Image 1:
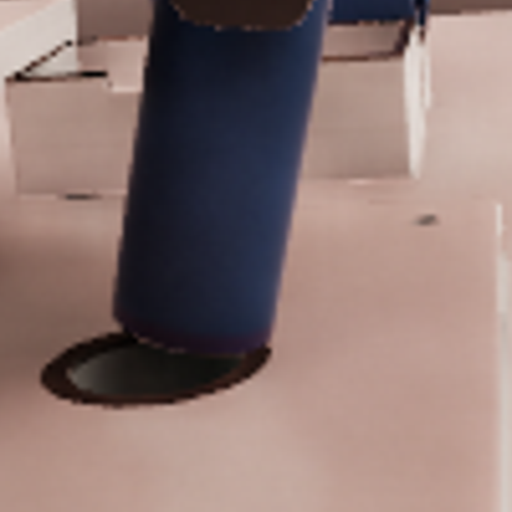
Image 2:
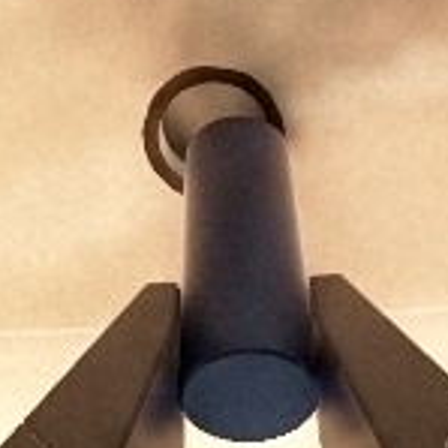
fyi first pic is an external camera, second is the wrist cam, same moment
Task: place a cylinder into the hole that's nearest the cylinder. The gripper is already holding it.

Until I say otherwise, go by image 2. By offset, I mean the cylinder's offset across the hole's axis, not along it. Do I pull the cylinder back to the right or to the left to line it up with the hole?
left

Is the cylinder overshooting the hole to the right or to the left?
right

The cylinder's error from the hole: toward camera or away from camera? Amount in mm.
Away from camera, 3.0 mm.

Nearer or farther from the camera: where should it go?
nearer

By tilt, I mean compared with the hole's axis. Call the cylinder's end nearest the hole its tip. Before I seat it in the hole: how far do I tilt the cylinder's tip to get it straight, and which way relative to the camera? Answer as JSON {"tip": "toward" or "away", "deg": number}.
{"tip": "away", "deg": 15}
